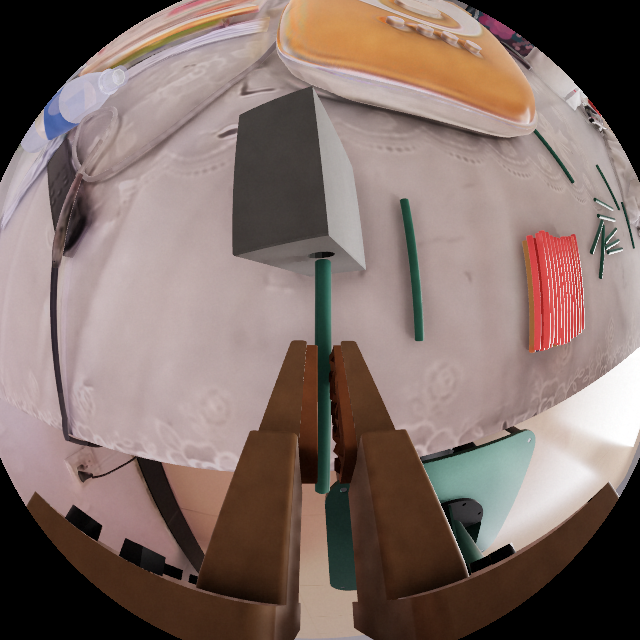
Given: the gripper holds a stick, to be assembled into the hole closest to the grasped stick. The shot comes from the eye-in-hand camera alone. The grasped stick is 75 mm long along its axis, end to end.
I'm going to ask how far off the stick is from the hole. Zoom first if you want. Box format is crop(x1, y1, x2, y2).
crop(240, 210, 390, 360)
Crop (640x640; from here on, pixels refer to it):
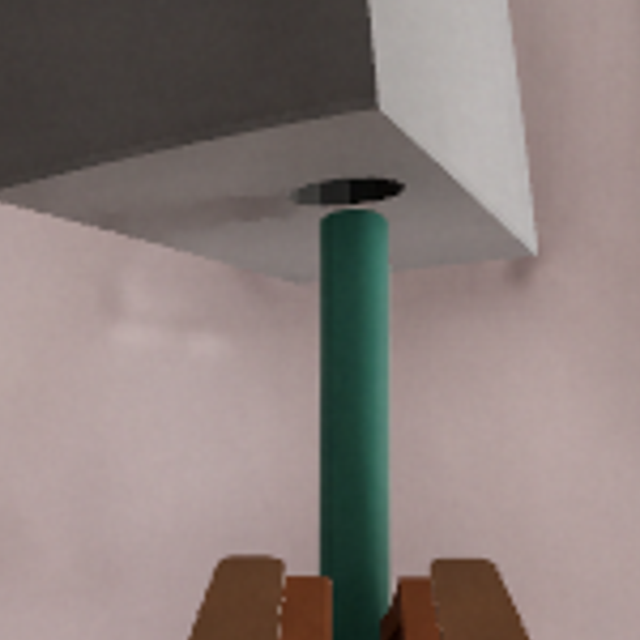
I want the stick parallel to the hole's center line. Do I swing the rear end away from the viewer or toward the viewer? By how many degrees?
away, 7°
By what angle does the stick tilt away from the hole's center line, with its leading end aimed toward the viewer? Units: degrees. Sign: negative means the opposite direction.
-7
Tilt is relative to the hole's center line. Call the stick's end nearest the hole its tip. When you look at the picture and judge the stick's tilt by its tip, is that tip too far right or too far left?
The tip is too far right.
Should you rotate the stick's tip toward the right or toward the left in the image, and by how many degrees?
Toward the left, 5°
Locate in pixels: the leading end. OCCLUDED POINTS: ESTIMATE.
[354, 218]
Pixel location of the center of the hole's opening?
[346, 192]
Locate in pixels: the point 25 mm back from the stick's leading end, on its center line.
[353, 569]
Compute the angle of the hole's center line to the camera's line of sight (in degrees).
77°
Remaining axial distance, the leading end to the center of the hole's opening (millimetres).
2 mm
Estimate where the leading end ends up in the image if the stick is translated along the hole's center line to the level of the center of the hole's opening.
[351, 192]
